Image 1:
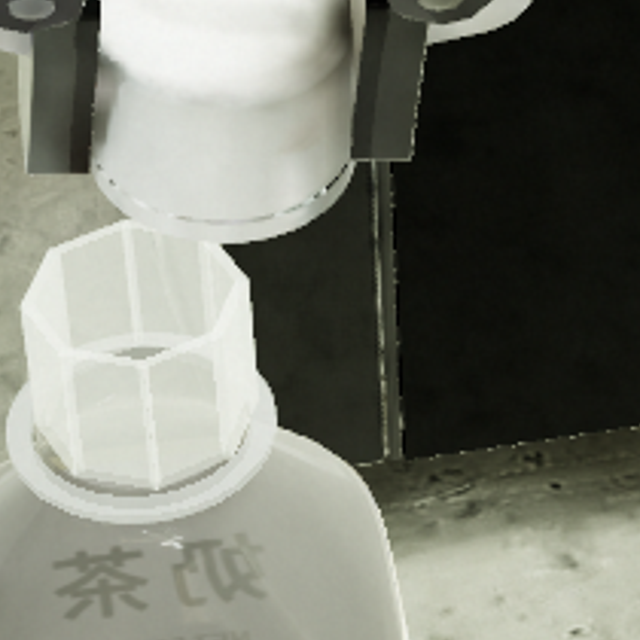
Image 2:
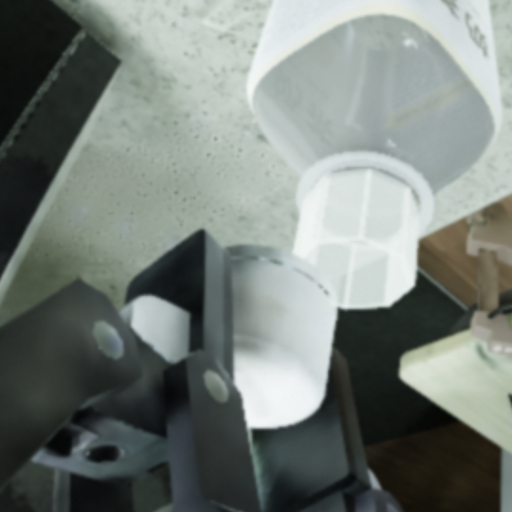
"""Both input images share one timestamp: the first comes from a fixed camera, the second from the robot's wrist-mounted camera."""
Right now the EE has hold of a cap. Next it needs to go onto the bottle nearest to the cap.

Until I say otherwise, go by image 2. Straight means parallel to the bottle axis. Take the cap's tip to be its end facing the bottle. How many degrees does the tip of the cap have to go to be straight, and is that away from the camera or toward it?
4°, toward the camera

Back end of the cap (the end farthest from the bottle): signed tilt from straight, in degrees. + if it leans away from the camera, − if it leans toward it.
-4°

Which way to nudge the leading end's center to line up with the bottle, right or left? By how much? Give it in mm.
17.5 mm right

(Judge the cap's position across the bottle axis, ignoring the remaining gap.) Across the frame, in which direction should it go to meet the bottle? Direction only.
right
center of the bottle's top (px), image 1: (135, 292)
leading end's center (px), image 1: (221, 153)
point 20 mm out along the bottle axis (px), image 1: (123, 159)
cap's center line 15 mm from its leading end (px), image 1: (220, 56)
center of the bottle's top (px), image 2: (352, 275)
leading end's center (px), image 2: (261, 296)
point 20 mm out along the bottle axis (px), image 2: (340, 357)
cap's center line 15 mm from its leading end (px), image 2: (247, 357)
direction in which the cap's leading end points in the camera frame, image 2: [0.15, -0.63, 0.76]
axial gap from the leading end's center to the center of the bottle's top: 8.7 mm
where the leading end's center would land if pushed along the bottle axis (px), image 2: (269, 263)
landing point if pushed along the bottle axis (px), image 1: (226, 209)

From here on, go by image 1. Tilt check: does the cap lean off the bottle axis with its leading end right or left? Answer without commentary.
left

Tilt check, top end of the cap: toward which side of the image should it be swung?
Left
